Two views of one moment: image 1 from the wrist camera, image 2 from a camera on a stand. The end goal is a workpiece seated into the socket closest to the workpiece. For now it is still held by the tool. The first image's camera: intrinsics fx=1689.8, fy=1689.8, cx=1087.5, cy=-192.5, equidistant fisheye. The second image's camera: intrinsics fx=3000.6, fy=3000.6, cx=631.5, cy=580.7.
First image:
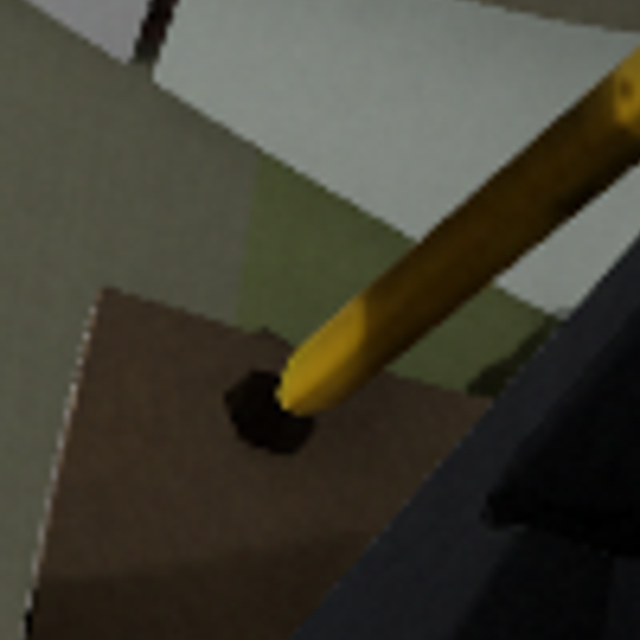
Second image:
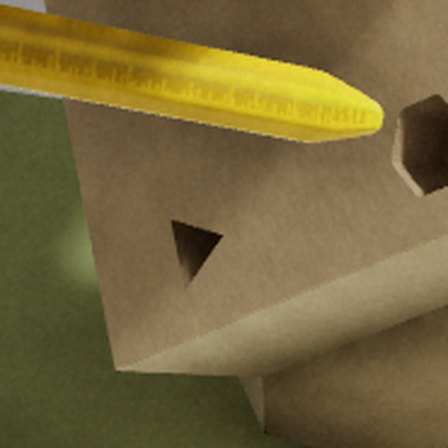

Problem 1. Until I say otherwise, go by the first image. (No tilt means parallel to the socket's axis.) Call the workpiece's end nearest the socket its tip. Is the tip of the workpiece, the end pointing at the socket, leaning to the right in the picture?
No

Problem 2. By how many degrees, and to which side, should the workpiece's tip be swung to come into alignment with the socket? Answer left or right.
13 degrees, right

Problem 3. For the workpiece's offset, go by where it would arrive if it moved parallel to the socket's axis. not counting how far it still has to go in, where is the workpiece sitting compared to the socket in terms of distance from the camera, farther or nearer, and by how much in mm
nearer, 2.4 mm

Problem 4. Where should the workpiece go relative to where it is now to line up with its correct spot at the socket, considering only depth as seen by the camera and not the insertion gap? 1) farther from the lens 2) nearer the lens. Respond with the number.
1

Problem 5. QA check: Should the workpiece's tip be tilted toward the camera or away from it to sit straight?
The tip should be tilted 5° toward the camera.

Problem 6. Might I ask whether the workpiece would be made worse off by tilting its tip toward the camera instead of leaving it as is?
No

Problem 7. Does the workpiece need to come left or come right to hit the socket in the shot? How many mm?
Left, 1.4 mm

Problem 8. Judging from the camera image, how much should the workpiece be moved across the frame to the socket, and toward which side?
1.4 mm toward the left
